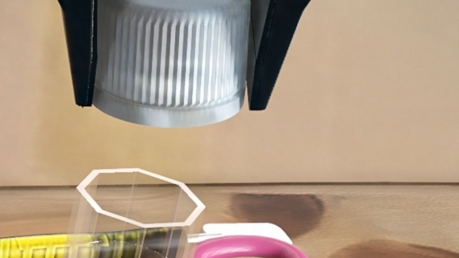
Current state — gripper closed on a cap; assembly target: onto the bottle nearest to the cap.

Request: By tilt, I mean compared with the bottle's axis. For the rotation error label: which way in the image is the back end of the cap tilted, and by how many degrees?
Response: Left, 8°

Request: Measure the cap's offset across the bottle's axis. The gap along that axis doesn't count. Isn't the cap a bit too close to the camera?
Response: No

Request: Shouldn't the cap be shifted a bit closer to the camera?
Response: Yes
